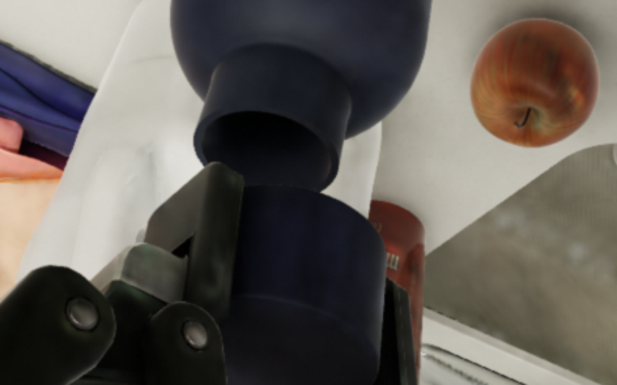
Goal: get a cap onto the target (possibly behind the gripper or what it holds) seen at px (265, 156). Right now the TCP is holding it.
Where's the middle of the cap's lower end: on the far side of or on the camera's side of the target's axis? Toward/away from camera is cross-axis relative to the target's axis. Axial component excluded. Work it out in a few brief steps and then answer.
Leading end at [284, 250], target at [265, 156]
Gap along the axis ≈ 34.6 mm
Pushed straight on, it lands at [312, 126]
Its miss has a component of 40.1 px towards the camera
Scale that way ≈ 2.62 px/mm
Offset = 40.1 / 2.62 = 15.3 mm
Answer: Camera's side
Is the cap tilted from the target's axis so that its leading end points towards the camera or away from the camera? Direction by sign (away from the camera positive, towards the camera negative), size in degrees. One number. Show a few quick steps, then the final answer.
If it were straight, the cap would be seen about 58° from end-on
It's seen about 53° from end-on
Its back end leans 58 - 53 = 5° towards the camera, so its leading end points away from the camera
Answer: 5
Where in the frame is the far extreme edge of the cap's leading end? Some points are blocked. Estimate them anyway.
[269, 305]
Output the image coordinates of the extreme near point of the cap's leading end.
[302, 184]
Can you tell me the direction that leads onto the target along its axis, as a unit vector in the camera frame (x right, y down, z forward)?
[0.15, -0.77, 0.62]
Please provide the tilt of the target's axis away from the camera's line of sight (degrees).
52
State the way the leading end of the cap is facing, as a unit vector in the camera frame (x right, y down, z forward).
[0.10, -0.72, 0.68]
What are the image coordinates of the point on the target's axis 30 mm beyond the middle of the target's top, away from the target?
[238, 258]
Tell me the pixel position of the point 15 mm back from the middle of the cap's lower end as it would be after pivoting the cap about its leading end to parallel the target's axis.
[270, 313]
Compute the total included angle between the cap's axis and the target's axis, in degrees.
6
